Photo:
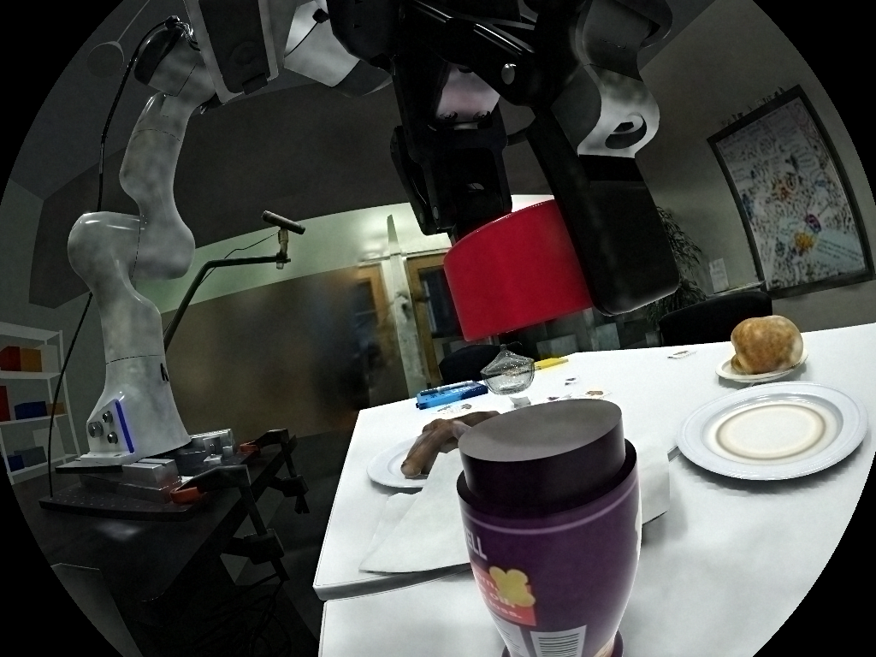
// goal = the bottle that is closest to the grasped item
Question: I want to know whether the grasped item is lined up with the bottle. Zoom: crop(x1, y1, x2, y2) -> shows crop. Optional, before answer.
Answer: crop(430, 180, 800, 550)
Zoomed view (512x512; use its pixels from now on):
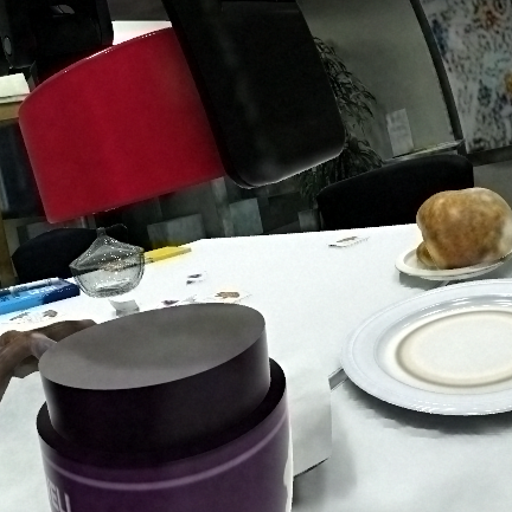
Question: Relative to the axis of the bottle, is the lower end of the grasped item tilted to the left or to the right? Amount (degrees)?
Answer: Right, 3°
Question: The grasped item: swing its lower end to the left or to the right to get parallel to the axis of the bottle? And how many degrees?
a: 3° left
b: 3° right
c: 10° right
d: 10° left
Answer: a
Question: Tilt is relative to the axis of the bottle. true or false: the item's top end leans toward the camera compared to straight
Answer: true
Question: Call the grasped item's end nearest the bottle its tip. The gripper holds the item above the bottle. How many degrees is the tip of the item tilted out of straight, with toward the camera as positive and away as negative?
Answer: -2°
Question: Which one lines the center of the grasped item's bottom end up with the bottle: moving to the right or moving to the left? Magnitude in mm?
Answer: Left, 11.0 mm
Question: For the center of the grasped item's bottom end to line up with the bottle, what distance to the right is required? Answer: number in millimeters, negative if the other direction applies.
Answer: -11.0
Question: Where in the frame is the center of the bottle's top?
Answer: (150, 338)
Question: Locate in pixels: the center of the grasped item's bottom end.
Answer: (181, 184)
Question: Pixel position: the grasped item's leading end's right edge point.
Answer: (305, 147)
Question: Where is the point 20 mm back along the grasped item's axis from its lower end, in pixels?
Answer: (147, 78)
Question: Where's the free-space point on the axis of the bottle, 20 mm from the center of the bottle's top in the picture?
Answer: (129, 231)
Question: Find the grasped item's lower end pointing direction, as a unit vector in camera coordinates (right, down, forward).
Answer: [0.27, 0.96, -0.04]
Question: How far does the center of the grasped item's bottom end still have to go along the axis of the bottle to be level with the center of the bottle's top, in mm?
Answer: 26.0 mm
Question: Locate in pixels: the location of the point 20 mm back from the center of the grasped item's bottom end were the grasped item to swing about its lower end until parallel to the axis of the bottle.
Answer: (152, 78)
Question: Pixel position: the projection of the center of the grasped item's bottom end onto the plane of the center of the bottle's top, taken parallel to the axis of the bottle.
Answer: (208, 324)
